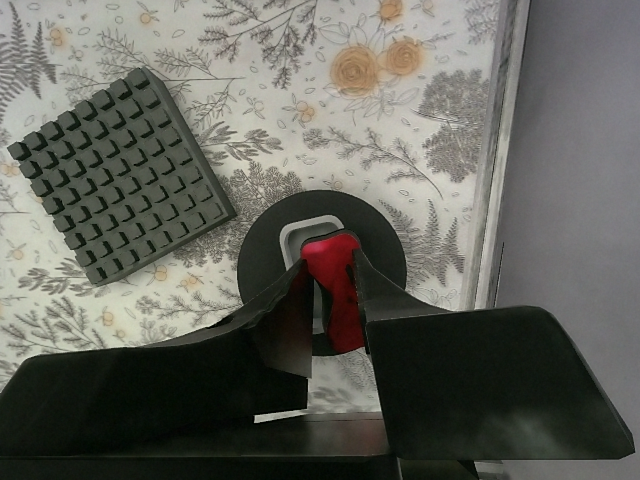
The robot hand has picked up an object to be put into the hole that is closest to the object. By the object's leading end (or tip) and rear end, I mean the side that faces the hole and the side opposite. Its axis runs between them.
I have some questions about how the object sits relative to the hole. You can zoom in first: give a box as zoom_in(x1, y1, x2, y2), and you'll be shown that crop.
zoom_in(230, 180, 410, 360)
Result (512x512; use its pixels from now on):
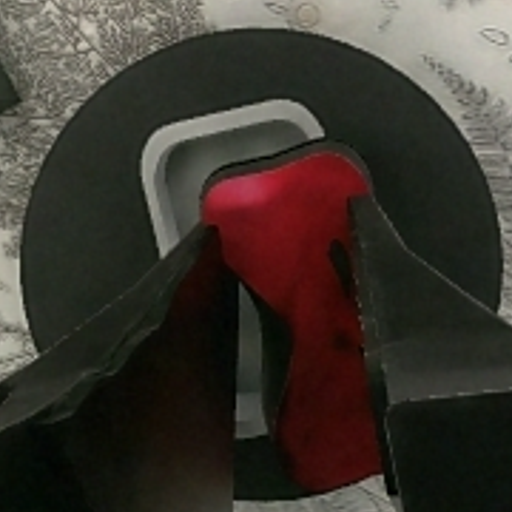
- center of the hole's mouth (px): (259, 273)
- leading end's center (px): (314, 293)
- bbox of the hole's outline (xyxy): [144, 111, 371, 427]
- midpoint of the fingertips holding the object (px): (280, 196)
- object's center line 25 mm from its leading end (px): (321, 337)
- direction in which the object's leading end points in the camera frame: [0.03, -0.19, 0.98]
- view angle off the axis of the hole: 14°

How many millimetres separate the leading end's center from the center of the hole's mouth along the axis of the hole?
Unclear from nearly end-on: roughly 0 to 18 mm. A look from the side would help.
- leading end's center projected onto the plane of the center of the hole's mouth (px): (311, 284)

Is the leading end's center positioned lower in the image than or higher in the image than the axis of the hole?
lower

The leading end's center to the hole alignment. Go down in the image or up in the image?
up

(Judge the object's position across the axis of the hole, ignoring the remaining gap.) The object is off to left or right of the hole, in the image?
Right

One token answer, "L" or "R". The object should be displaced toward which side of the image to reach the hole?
L

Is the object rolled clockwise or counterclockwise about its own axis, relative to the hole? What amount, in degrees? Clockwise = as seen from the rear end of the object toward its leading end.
counterclockwise, 3°

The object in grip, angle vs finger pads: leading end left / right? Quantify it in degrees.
left, 7°

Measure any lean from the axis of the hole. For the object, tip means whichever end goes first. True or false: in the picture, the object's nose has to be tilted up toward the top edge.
False

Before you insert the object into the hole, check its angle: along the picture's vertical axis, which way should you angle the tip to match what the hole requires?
Down
